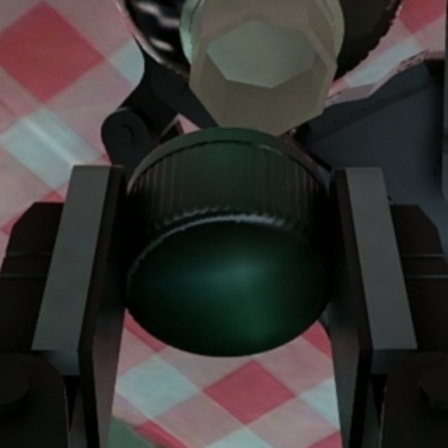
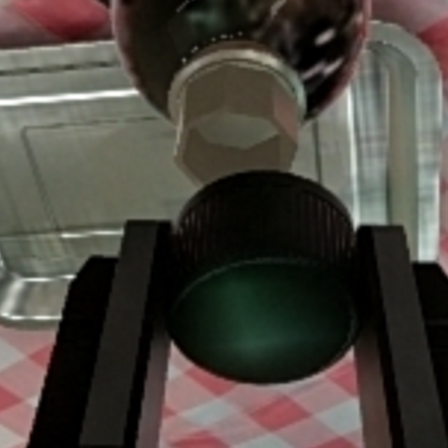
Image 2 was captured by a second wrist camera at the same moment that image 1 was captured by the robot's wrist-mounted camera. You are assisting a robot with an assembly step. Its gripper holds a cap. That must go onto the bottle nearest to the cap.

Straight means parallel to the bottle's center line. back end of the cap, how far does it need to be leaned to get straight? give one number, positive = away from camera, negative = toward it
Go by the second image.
+3.0°
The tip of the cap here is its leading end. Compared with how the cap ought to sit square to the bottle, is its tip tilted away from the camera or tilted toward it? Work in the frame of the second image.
Away from the camera
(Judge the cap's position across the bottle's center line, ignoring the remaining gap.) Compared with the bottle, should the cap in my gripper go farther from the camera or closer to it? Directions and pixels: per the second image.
It should go farther from the camera.
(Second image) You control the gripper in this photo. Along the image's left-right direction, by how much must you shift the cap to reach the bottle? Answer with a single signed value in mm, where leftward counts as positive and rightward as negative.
+5.3 mm
